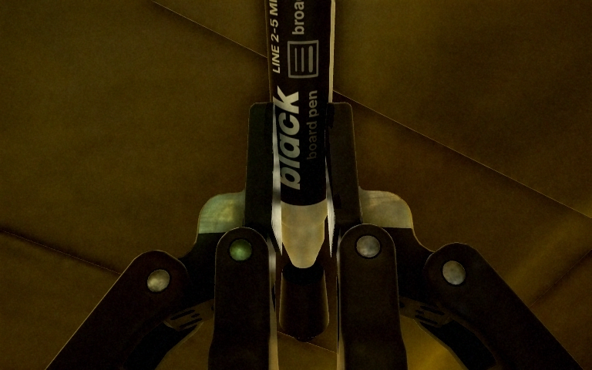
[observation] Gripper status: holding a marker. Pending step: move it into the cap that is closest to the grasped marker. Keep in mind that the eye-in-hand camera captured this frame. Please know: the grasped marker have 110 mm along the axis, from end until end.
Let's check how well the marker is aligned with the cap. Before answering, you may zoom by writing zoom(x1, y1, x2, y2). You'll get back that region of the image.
zoom(200, 110, 400, 310)
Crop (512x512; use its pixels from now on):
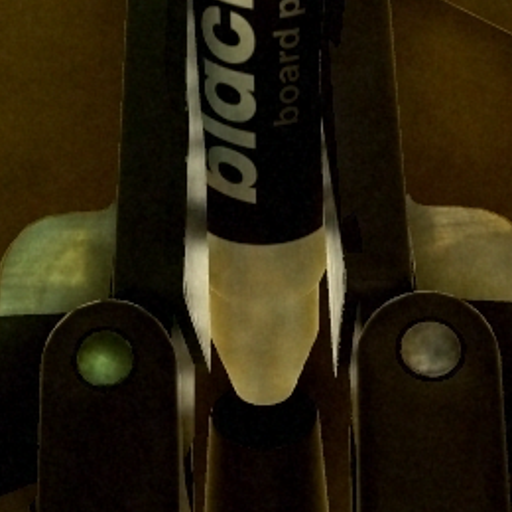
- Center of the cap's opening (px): (264, 415)
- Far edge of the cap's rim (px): (263, 382)
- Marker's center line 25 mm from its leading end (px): (262, 230)
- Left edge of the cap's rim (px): (211, 416)
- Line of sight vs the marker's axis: 50°
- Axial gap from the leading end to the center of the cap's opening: 7 mm
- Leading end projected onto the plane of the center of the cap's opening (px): (265, 426)
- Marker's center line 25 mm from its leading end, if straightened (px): (260, 228)
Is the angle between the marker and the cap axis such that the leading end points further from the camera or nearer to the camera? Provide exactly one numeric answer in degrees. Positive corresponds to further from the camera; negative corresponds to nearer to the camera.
+1
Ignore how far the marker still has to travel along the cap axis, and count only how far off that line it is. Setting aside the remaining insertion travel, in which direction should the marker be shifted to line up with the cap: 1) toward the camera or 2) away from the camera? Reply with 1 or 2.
2
